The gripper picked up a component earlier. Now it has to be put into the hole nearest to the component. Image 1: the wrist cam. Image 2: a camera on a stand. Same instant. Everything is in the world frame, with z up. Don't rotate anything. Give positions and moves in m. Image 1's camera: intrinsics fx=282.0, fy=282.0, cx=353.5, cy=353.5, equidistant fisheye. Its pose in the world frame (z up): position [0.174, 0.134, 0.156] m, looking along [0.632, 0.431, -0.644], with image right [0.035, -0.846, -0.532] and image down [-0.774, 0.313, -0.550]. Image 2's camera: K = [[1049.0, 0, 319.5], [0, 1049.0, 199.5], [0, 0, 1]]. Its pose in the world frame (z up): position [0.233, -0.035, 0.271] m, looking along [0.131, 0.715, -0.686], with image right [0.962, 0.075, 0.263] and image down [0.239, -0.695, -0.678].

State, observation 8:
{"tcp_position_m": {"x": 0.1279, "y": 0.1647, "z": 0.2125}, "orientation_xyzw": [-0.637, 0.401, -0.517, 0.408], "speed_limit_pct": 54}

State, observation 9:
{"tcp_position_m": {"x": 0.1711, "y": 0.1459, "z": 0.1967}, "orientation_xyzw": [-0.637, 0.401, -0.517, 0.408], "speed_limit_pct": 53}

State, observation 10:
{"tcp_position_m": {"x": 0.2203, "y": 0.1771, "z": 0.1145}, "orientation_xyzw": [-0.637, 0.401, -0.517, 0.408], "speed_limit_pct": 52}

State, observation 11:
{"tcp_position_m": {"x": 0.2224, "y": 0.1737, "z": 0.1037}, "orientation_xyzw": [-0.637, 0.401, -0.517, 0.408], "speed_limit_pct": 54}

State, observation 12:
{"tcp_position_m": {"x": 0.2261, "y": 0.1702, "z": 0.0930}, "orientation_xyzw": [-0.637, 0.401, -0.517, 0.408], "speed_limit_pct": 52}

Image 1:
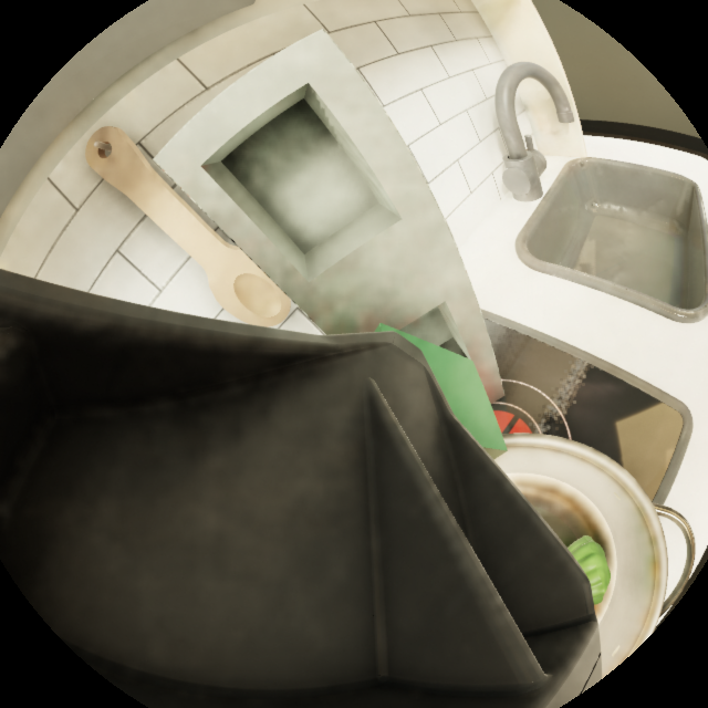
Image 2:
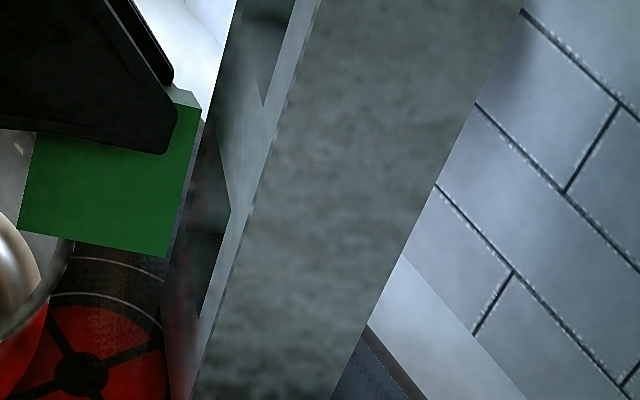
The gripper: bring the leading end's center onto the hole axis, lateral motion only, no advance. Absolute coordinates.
{"x": 0.2282, "y": 0.1631, "z": 0.0820}
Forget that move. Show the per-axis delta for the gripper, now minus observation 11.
{"x": 0.0037, "y": -0.0035, "z": -0.0107}
